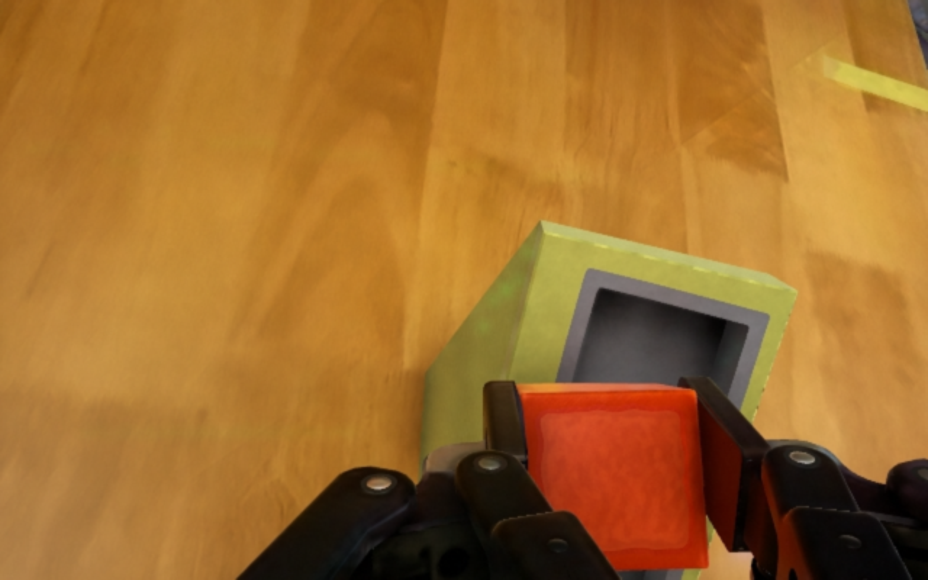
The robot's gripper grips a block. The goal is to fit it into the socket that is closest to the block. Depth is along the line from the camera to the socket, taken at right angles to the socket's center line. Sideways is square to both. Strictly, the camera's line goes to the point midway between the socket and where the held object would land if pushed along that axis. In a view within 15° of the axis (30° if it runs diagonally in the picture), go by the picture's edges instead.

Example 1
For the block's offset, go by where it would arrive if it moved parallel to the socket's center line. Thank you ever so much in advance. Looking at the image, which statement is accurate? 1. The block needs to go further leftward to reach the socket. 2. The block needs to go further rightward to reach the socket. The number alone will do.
2
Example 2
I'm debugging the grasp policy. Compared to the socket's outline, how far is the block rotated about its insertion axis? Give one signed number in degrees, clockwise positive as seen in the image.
-15°
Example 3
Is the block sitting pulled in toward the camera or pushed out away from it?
Pushed out away from the camera, 6 mm.
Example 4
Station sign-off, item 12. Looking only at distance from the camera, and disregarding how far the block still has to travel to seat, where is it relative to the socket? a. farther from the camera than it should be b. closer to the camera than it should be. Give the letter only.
a
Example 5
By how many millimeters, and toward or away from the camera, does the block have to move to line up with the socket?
6 mm toward the camera.
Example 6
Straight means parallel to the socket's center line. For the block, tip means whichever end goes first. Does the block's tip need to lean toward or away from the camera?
It needs to lean toward the camera.
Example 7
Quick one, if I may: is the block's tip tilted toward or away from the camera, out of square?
Away
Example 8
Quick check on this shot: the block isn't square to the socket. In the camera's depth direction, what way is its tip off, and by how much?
Away from the camera, 15°
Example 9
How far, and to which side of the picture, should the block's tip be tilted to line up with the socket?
11° to the right
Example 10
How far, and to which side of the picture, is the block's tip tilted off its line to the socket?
11° to the left
